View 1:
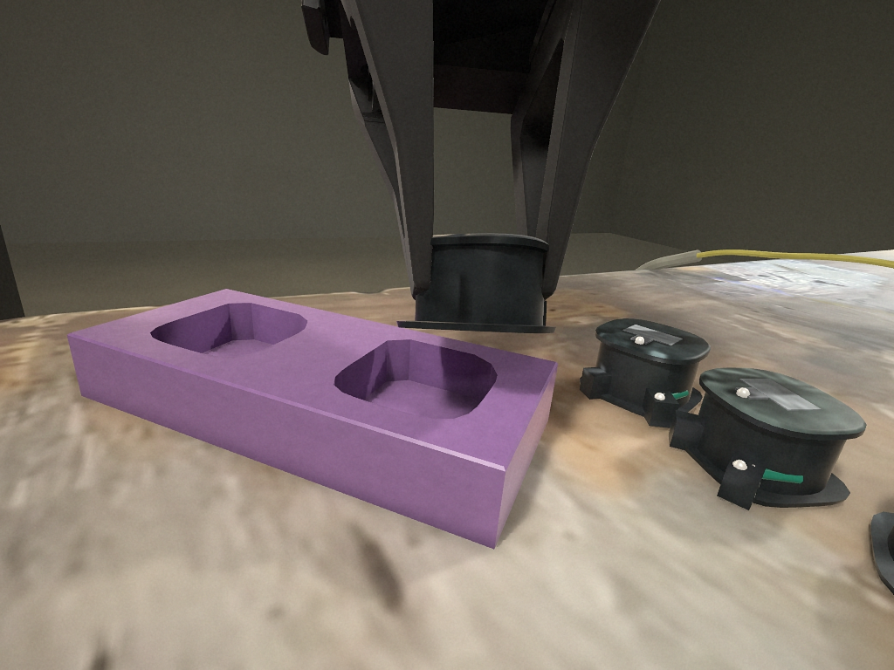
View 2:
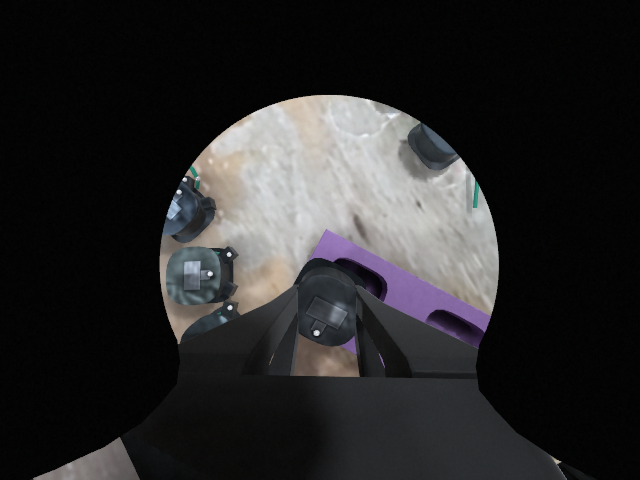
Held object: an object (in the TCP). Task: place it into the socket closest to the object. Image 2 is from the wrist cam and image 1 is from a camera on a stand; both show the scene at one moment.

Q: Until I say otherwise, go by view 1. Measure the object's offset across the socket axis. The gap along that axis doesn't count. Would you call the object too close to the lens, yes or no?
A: No
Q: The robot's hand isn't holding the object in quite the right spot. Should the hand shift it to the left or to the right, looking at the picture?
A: It should shift it to the left.
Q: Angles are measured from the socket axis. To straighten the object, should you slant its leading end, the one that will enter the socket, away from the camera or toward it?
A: away
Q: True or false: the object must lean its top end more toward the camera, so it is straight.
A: True
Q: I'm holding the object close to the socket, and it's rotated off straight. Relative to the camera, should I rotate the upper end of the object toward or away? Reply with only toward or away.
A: toward
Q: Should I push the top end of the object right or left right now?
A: Right
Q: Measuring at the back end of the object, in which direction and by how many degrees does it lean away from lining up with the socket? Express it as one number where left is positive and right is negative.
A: +3°
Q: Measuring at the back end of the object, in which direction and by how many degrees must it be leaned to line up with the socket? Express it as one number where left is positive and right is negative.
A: -3°
